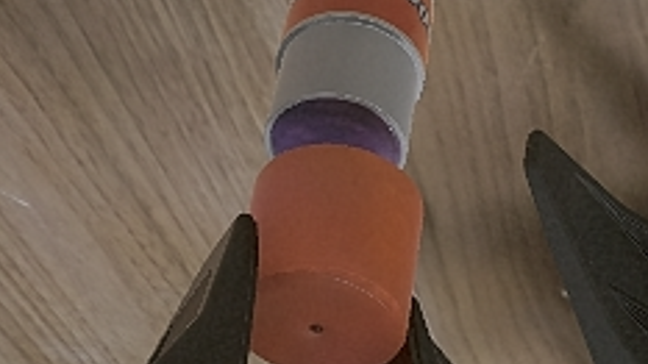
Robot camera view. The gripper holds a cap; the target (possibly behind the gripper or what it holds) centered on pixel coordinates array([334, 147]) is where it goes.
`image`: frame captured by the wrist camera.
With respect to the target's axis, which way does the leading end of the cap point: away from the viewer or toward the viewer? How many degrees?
Toward, 1 degree

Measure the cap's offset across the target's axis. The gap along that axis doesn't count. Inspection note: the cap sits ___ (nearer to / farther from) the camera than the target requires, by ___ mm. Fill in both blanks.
Nearer to, 6 mm

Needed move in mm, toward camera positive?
-6 mm

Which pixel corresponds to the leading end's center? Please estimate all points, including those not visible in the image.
[338, 204]

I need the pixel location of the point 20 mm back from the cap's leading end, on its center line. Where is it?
[320, 303]

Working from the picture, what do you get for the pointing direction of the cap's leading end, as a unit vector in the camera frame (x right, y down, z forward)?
[0.09, -0.73, 0.68]

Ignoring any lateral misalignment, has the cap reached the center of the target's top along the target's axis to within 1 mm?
No

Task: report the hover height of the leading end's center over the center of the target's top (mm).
18 mm

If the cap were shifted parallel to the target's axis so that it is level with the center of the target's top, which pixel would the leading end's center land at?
[352, 126]
